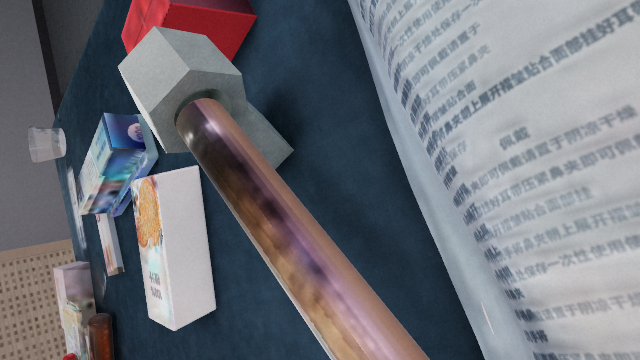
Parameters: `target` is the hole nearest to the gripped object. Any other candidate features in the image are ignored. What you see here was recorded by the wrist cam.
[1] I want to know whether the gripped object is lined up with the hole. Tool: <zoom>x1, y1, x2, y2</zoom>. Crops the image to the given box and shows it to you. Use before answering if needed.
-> <zoom>120, 30, 330, 240</zoom>
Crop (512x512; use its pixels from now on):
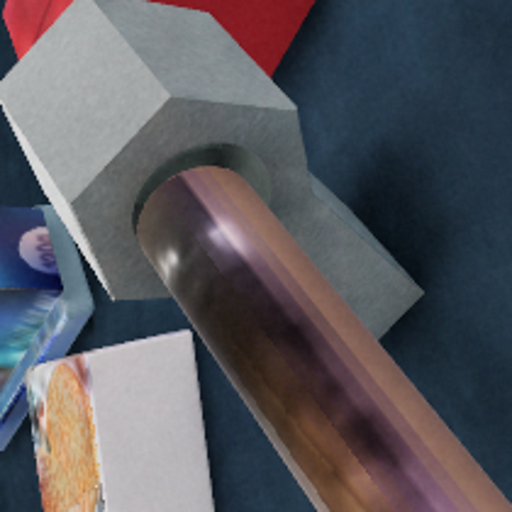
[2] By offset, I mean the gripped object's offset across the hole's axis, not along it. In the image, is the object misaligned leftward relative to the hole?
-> Yes
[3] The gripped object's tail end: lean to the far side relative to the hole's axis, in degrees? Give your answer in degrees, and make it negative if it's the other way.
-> -1
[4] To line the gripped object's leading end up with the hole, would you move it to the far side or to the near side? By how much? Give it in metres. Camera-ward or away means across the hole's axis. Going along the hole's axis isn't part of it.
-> Near side, 0.0001 m
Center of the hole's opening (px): (204, 206)
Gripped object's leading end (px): (195, 215)
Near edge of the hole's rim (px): (168, 158)
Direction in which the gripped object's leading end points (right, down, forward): [-0.58, -0.65, 0.50]
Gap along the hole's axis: 0.0004 m
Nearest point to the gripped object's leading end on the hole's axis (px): (205, 207)
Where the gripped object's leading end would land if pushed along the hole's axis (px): (194, 214)
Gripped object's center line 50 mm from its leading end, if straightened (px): (324, 387)
